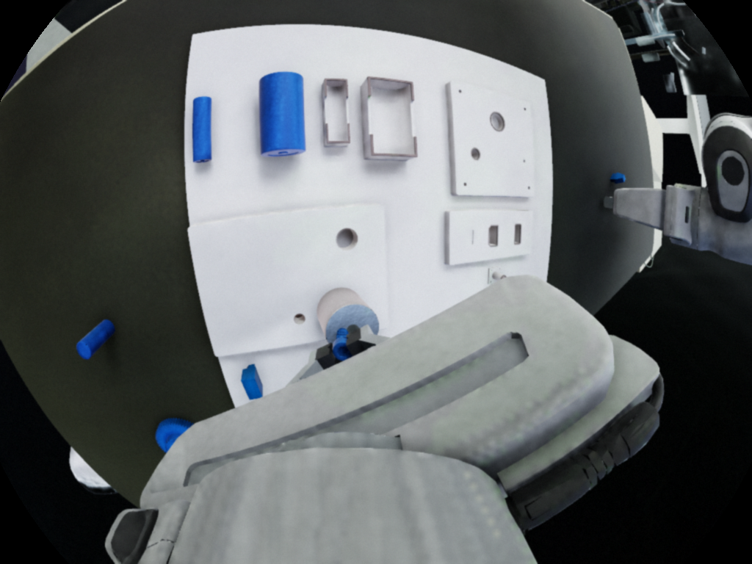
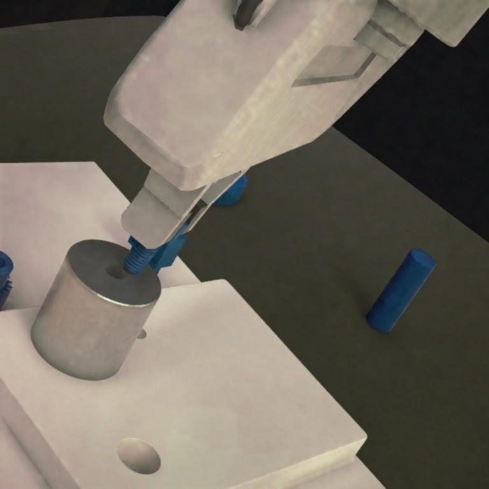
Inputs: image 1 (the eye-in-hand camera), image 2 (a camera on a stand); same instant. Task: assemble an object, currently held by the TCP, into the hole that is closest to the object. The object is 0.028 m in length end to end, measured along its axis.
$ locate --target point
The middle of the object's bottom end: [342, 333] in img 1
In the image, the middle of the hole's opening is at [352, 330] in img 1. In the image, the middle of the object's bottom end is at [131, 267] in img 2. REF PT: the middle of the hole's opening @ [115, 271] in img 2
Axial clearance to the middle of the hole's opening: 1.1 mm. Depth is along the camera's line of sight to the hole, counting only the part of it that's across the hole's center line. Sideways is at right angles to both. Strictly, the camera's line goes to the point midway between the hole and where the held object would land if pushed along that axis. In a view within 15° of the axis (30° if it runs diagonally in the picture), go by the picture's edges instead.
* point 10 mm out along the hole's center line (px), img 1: [356, 336]
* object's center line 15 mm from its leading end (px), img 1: [342, 342]
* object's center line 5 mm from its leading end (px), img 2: [138, 257]
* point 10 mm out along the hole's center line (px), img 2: [125, 251]
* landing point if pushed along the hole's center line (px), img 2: [130, 269]
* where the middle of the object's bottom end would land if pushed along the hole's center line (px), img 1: [342, 332]

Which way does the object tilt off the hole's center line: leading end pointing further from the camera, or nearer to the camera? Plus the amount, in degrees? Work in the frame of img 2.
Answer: 7.8° nearer

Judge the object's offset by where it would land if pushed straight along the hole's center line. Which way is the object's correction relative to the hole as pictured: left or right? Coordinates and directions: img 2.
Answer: Left

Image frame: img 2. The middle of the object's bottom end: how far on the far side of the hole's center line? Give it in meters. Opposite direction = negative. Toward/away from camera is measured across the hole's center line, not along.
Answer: 0.0061

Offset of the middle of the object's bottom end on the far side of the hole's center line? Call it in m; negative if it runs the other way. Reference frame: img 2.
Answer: 0.0061
